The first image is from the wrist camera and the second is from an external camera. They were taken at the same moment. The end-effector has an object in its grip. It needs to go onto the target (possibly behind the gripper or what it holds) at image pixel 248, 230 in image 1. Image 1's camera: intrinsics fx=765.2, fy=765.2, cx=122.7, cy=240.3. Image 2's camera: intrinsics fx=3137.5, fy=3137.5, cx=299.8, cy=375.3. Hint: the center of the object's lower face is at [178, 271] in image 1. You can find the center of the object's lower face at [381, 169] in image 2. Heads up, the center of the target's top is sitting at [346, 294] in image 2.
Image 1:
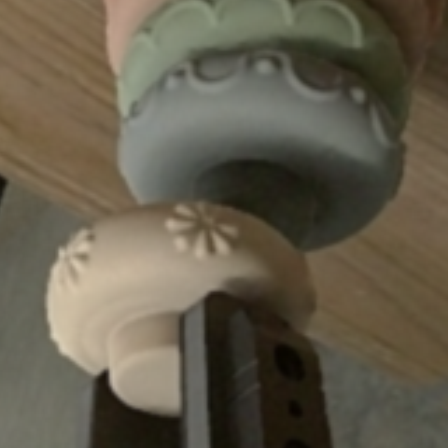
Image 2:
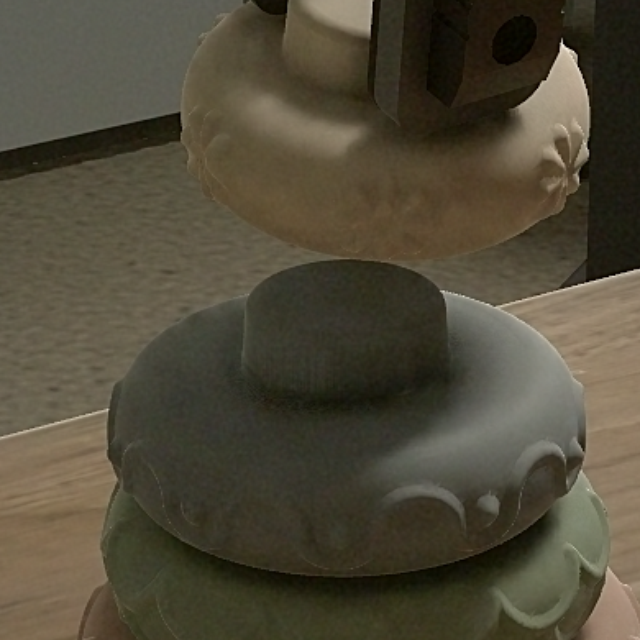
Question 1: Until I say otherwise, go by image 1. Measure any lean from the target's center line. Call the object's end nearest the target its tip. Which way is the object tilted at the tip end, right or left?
Left

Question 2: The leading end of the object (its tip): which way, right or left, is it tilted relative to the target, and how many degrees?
Left, 9°

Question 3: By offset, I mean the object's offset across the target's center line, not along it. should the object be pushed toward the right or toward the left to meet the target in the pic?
toward the right

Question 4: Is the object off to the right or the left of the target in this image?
The left

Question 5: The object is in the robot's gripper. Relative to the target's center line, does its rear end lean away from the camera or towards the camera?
towards

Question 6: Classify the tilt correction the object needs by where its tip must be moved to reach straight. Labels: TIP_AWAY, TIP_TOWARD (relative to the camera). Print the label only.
TIP_TOWARD
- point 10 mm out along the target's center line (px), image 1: [243, 271]
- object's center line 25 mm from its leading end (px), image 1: [178, 380]
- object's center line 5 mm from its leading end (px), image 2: [383, 136]
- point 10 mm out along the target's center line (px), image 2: [345, 221]
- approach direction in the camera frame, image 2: [0.01, 0.90, 0.43]
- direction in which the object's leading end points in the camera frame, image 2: [-0.03, 0.81, 0.59]
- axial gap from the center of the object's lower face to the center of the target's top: 12 mm
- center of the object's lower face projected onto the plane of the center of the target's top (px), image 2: [381, 256]
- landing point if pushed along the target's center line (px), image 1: [186, 223]

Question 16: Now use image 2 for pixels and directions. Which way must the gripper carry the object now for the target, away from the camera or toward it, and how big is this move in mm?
Toward the camera, 12 mm.
